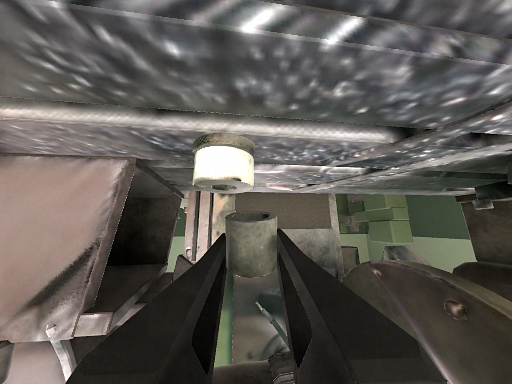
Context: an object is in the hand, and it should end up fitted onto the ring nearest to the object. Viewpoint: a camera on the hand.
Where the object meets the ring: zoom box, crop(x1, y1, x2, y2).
crop(120, 110, 320, 310)
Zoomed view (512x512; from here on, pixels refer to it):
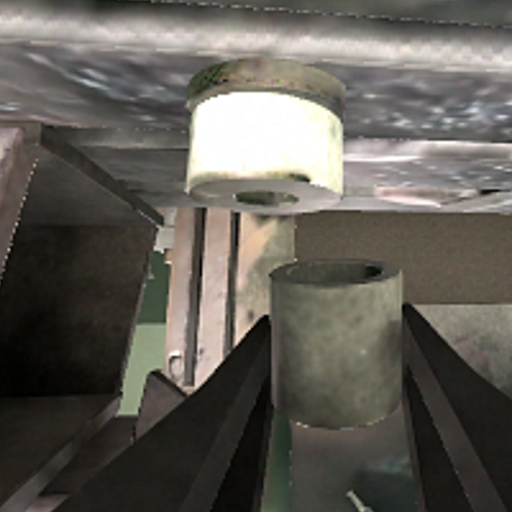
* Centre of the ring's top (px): (266, 199)
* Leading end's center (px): (336, 269)
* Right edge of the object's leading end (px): (400, 267)
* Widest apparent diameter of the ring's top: 158 px
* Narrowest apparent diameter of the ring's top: 37 px
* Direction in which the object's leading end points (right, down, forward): [-0.01, -1.00, -0.07]
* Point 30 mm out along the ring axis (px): (262, 315)
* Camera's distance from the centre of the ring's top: 11.1 cm
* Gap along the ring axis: 19 mm
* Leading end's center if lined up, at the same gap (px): (263, 270)
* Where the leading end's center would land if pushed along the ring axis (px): (335, 199)
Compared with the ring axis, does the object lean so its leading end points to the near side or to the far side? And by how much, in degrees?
Near side, 16.0°
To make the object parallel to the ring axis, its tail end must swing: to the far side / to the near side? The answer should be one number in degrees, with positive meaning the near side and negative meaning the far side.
16.0
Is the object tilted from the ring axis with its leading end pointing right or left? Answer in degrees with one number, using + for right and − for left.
-2.0
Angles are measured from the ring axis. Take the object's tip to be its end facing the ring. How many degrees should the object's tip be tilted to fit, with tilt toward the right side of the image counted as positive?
2.0°
